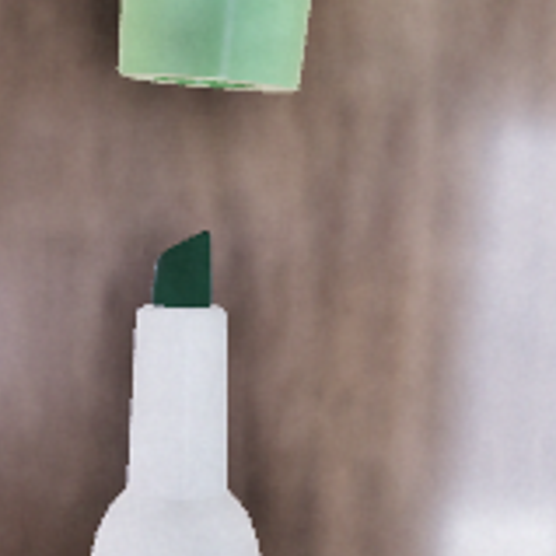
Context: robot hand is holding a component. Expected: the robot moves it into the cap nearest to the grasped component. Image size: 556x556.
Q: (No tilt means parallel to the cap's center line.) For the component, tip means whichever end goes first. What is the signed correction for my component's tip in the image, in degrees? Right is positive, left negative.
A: 4°
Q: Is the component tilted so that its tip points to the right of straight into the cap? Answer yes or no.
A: no
